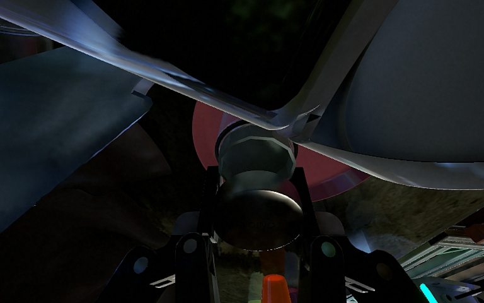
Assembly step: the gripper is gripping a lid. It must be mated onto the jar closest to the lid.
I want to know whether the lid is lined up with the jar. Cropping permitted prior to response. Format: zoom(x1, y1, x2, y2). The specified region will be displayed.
zoom(180, 80, 360, 260)
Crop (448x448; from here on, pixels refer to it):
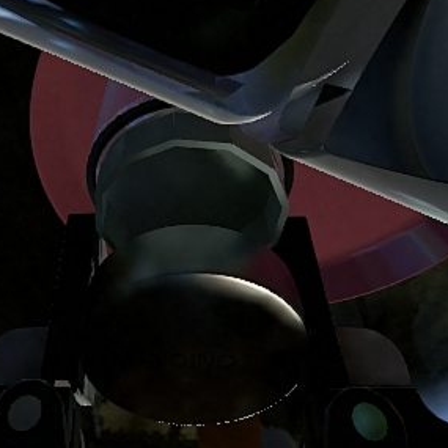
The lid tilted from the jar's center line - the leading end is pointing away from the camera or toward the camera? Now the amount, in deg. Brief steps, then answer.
If it were straight, the lid would be seen about 56° from end-on
It's seen about 47° from end-on
Its back end leans 56 - 47 = 9° toward the camera, so its leading end points away from the camera
Final answer: Away, 9 degrees
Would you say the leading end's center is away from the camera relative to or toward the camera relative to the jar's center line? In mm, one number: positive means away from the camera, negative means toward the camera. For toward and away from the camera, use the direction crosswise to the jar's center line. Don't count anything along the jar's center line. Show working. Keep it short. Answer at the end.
Leading end at [190, 307], jar at [190, 219]
Gap along the axis ≈ 6.6 mm
Pushed straight on, it lands at [190, 282]
Its miss has a component of 62.7 px away from the camera
Scale that way ≈ 3.22 px/mm
Offset = 62.7 / 3.22 = 19.5 mm
Final answer: 19.5
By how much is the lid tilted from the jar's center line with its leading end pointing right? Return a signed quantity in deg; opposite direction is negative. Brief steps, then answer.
Leading end at [190, 307]
10 mm back along its center line: [193, 347]
If it were straight, that would be at [192, 352]
The difference has a component of 1.0 px right
At about 5.26 px/mm, that's 1.0 / 5.26 = 0.2 mm
Its back end leans asin(0.2 / 10) = 1° that way, so its leading end points left
Final answer: -1
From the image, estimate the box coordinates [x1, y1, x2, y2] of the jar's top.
[94, 139, 288, 279]
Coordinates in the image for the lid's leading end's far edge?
[193, 374]
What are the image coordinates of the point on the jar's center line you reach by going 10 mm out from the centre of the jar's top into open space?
[191, 259]
